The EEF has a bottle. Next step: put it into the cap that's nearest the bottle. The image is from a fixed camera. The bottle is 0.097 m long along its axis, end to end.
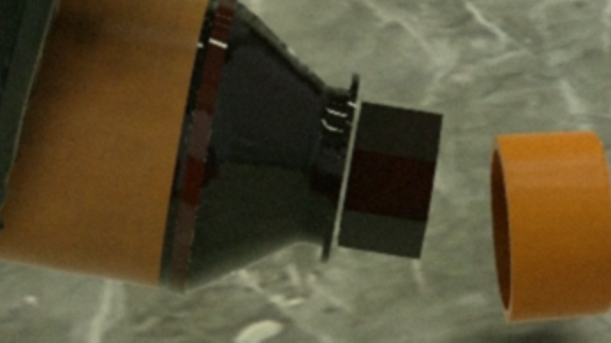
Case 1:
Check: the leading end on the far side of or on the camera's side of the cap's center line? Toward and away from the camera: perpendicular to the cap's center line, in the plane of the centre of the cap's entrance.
Camera's side
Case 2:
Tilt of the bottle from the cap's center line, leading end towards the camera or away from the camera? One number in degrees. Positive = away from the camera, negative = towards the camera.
-2
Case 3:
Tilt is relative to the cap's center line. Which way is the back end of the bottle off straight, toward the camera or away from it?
Away from the camera, by 2°.
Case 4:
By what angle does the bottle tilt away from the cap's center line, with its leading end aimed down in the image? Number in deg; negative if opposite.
14
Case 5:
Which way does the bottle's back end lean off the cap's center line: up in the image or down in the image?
Up
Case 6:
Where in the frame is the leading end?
[432, 183]
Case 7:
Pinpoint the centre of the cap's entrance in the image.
[501, 229]
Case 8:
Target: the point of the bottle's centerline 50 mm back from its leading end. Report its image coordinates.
[93, 124]
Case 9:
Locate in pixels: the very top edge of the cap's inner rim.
[495, 147]
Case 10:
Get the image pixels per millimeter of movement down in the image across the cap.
6.7
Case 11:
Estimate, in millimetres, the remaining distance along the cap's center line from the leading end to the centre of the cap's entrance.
10.9 mm
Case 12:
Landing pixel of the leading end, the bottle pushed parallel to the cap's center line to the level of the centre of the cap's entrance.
[506, 179]
